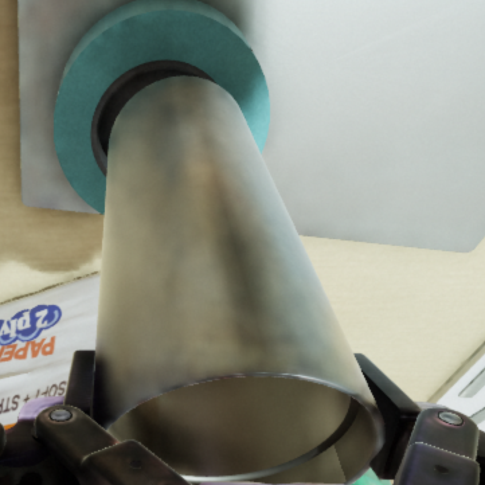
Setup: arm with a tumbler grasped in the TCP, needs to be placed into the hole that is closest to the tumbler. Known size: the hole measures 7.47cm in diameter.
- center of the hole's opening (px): (159, 136)
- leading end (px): (176, 148)
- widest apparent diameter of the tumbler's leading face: 141 px
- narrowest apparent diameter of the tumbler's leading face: 127 px
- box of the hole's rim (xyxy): [96, 67, 224, 194]
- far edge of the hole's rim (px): (168, 193)
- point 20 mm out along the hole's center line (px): (161, 153)
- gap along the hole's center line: 29.5 mm
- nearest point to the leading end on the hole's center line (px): (162, 161)
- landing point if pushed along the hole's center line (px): (172, 124)
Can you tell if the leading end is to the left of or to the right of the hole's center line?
right
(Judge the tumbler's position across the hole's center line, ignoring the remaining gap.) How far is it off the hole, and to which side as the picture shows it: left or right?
8.1 mm to the right
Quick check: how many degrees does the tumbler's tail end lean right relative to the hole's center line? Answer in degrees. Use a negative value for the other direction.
0
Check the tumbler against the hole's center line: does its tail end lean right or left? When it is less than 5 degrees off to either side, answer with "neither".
neither
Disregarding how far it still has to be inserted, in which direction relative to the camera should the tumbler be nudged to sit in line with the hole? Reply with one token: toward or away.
away
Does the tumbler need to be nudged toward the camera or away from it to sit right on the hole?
Away from it
